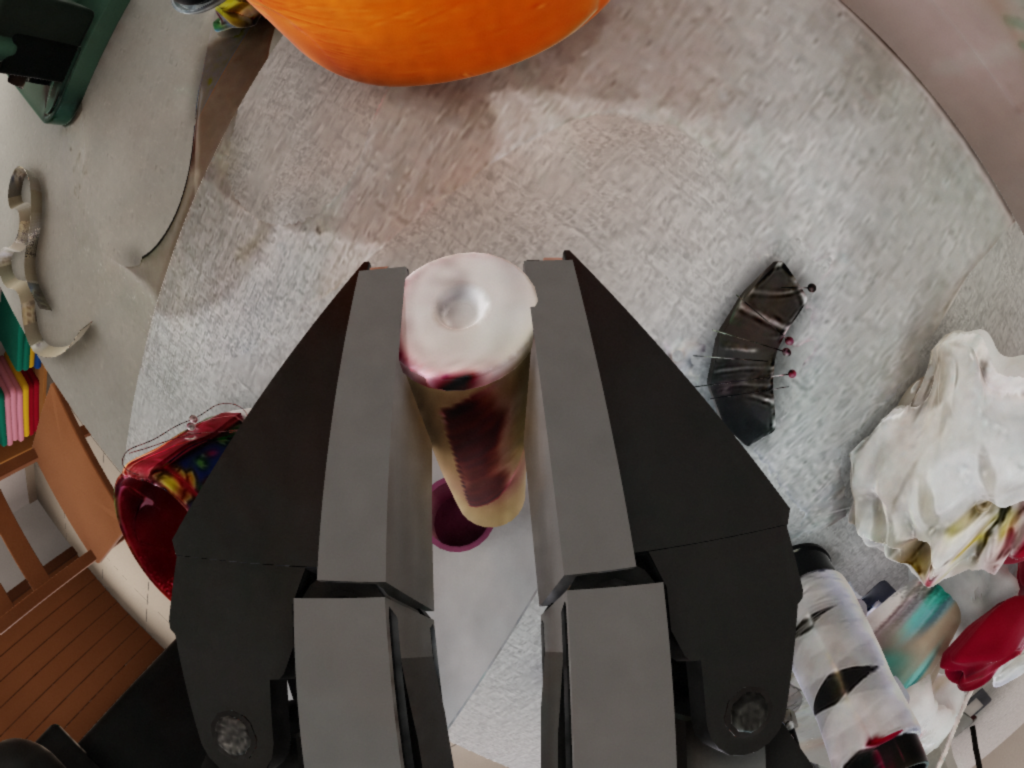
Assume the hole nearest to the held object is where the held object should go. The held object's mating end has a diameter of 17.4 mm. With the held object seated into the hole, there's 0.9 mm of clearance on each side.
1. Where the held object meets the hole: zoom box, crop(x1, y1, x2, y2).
crop(370, 320, 610, 560)
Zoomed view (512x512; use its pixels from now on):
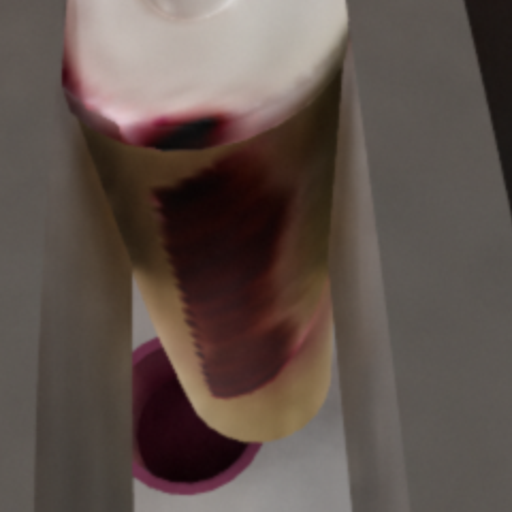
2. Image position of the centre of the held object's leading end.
(257, 372)
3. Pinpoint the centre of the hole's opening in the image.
(186, 411)
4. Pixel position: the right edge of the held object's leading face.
(331, 372)
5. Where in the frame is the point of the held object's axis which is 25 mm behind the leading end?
(244, 296)
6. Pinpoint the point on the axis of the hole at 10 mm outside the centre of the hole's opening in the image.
(176, 396)
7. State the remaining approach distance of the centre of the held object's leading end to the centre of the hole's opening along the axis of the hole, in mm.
Hard to tell from nearly end-on: probably 10 to 24 mm. A look from the side would help.
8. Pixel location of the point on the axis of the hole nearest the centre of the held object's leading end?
(170, 386)
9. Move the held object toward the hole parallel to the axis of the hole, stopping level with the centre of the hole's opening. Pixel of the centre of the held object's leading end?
(262, 398)
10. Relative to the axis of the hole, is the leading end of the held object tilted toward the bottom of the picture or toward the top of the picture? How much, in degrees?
4° down
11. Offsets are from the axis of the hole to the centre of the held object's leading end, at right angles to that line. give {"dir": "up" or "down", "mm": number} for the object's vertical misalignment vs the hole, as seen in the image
{"dir": "up", "mm": 2}
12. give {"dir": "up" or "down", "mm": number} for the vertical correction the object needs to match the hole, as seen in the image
{"dir": "down", "mm": 2}
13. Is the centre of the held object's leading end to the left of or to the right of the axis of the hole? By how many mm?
10 mm right
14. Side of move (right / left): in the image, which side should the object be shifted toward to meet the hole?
Left
